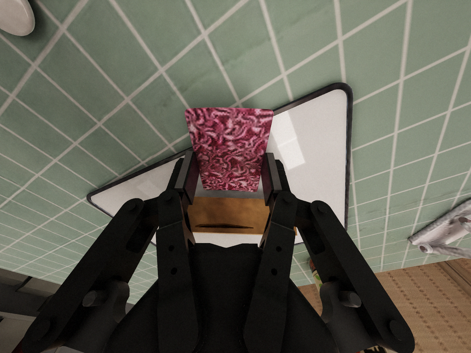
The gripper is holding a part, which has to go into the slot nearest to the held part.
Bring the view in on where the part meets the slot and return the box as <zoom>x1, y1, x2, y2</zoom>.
<zoom>130, 70, 310, 250</zoom>
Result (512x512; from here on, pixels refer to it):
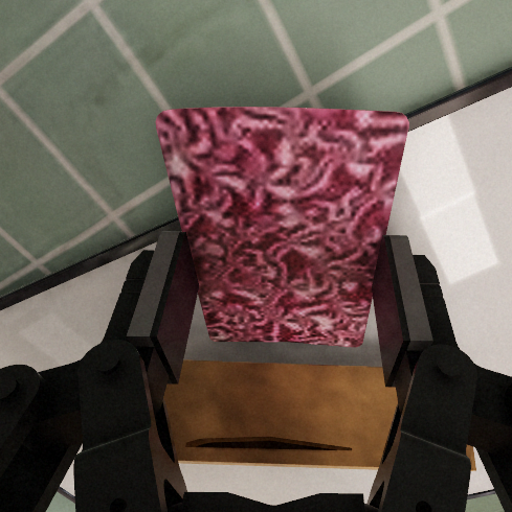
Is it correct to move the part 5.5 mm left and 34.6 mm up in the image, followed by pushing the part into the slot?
Not yet. That move goes the wrong way. Swing the part's back end 18° down in the image, pivoting on its leading end. Shift the part 5.5 mm left and 34.6 mm down in the image. Then slide it straight in.
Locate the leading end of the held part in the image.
(286, 343)
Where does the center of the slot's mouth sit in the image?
(269, 442)
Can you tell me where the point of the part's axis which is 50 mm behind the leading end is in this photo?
(284, 237)
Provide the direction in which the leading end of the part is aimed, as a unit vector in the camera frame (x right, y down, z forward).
[-0.02, 0.67, 0.74]
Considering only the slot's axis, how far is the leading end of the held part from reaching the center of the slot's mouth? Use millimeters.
Can't tell exactly from nearly end-on: probably 0 to 17 mm. A side view would settle it.
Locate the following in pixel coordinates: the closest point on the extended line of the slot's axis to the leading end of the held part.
(268, 441)
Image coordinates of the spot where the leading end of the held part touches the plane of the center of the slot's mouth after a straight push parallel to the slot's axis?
(286, 348)
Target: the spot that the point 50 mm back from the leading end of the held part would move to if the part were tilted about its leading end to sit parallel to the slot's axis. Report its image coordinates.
(285, 283)
